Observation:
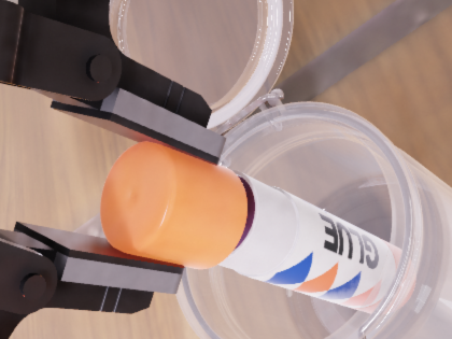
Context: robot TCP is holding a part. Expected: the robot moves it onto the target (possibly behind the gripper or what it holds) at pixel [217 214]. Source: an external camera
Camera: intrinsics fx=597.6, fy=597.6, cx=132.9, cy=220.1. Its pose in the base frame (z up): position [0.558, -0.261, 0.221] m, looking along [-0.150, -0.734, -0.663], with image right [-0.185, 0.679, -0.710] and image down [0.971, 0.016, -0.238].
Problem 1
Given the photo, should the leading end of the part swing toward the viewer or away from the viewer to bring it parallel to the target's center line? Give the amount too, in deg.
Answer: 3° away
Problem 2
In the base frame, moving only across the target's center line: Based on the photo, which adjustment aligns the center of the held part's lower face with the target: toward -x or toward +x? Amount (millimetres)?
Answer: 2 mm -x
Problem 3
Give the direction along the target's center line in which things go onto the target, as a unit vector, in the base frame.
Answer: [0.00, 0.00, -1.00]
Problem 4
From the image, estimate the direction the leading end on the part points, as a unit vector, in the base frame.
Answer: [-0.05, 0.07, -1.00]
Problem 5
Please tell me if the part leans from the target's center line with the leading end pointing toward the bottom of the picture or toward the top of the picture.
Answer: Up
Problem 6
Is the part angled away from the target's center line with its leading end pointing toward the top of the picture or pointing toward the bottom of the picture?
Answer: Up
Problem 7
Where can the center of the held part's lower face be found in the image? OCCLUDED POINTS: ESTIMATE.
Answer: (206, 216)
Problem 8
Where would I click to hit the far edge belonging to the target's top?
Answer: (185, 202)
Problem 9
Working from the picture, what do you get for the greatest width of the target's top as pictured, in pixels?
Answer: 96
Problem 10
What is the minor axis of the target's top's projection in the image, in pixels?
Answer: 72
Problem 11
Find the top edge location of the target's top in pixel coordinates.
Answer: (235, 169)
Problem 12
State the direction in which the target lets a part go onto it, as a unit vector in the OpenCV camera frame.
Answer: [0.71, 0.24, 0.66]
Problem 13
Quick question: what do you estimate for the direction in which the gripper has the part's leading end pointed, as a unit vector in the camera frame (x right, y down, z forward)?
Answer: [0.76, 0.19, 0.62]
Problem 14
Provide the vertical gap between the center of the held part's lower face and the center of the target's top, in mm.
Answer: 4
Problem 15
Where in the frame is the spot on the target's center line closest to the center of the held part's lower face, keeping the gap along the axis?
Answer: (208, 211)
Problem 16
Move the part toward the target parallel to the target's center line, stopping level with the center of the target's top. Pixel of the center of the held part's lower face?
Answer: (215, 220)
